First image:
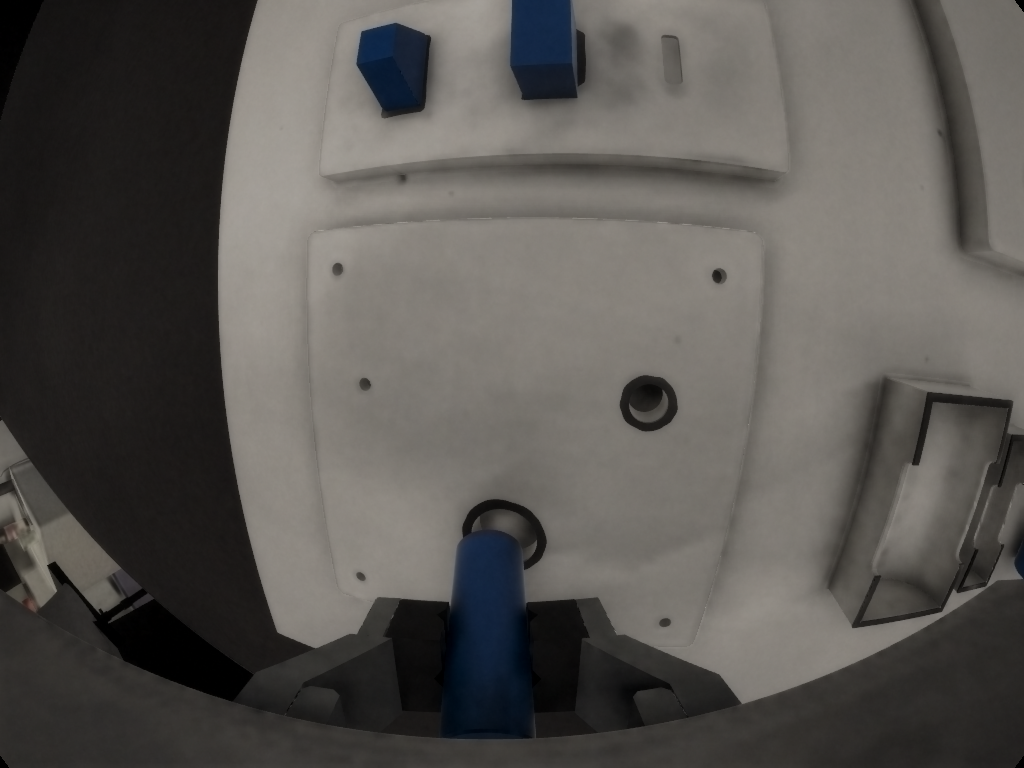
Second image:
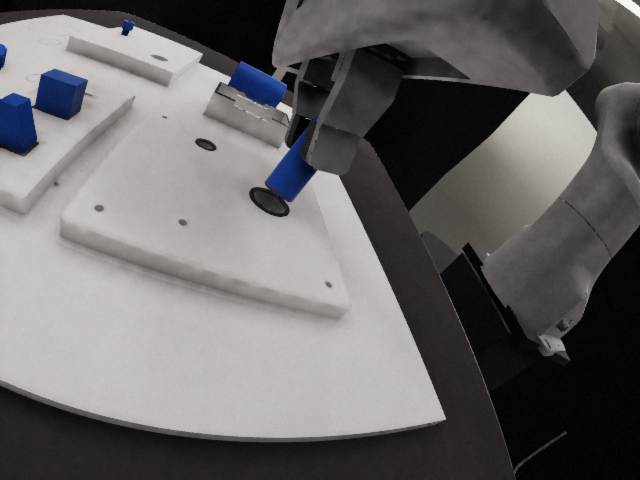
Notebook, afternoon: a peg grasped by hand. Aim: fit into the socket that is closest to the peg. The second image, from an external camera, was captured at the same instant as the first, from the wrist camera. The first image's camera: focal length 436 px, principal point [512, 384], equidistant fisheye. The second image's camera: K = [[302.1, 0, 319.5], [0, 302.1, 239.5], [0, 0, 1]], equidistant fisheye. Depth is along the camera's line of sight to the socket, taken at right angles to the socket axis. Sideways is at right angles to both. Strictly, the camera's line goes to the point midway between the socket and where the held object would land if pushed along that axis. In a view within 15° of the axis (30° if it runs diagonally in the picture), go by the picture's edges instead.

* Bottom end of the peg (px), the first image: [489, 552]
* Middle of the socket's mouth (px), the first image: [503, 538]
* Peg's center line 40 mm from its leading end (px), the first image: [488, 699]
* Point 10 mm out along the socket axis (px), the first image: [494, 559]
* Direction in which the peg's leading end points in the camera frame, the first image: [-0.03, -0.37, 0.93]
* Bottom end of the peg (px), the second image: [277, 192]
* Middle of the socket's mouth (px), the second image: [269, 201]
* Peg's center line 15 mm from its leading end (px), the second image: [297, 167]
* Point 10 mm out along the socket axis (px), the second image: [280, 185]
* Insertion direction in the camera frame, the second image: [-0.54, 0.69, 0.47]
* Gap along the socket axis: 7.0 mm
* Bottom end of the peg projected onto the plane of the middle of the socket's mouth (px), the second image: [270, 203]
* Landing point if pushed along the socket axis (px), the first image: [496, 538]

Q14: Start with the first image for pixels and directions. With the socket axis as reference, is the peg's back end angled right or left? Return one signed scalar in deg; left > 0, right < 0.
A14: -16.6

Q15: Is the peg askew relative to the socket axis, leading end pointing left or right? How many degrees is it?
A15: Left, 16.6°

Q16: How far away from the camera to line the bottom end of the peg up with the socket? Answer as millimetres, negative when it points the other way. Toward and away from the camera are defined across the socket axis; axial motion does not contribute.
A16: -1.0

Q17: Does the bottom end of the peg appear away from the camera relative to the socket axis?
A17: Yes

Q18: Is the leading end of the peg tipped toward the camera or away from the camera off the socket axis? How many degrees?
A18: Toward, 4.9°

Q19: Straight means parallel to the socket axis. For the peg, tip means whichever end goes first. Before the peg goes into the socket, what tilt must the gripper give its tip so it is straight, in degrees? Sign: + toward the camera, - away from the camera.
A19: -4.9°

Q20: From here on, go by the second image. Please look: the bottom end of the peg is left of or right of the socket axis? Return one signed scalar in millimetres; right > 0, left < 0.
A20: 1.0

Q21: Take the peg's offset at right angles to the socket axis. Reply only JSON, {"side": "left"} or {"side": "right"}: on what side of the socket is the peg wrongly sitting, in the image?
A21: {"side": "right"}

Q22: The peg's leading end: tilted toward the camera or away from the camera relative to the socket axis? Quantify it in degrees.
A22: Toward, 16.7°

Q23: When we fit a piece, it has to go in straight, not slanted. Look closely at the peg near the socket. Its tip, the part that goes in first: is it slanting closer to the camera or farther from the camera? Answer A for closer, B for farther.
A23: A
